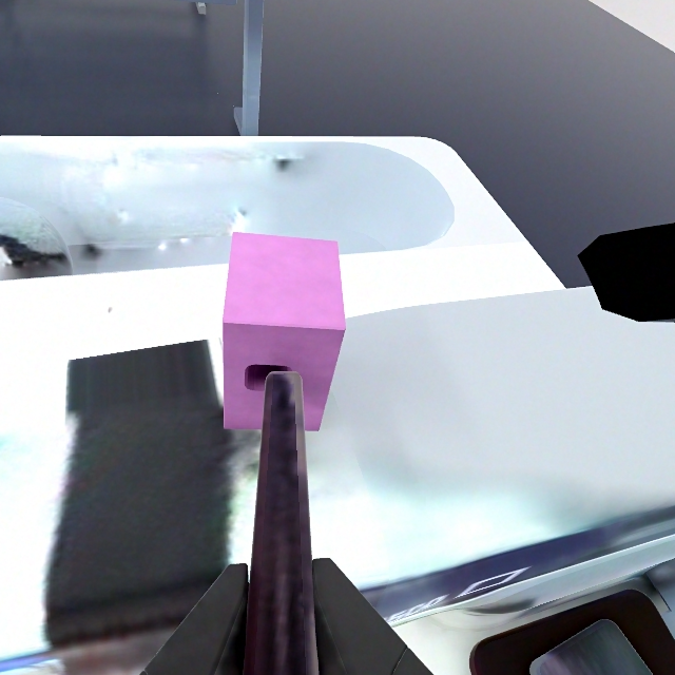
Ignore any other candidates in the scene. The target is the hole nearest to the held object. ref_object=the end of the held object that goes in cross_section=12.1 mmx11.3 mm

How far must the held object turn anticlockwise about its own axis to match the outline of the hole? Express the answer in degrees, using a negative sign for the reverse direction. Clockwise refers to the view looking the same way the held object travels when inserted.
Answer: -6
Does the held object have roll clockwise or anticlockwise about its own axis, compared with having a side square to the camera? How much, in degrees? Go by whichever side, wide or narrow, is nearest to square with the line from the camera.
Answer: 1 degree anticlockwise
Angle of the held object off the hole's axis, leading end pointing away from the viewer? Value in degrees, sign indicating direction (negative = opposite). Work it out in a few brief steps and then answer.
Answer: Leading end at x=284, y=380
50 mm back along its center line: x=281, y=539
If it were straight, that would be at x=282, y=549
The difference has a component of 8.5 px toward the viewer
At about 1.45 px/mm, that's 8.5 / 1.45 = 5.9 mm
Its rear end leans asin(5.9 / 50) = 7° that way, so its leading end points away from the viewer
Answer: 7
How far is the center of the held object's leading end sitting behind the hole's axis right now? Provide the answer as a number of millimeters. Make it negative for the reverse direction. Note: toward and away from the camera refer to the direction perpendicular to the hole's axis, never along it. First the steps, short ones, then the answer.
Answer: Leading end at x=284, y=380, hole at x=268, y=378
Gap along the axis ≈ 7.0 mm
Pushed straight in, it lands at x=284, y=362
Its miss has a component of 16.3 px toward the viewer
Scale that way ≈ 1.88 px/mm
Offset = 16.3 / 1.88 = 8.7 mm
Answer: -8.7
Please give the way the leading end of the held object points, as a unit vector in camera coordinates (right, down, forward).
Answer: [-0.07, -0.68, 0.73]
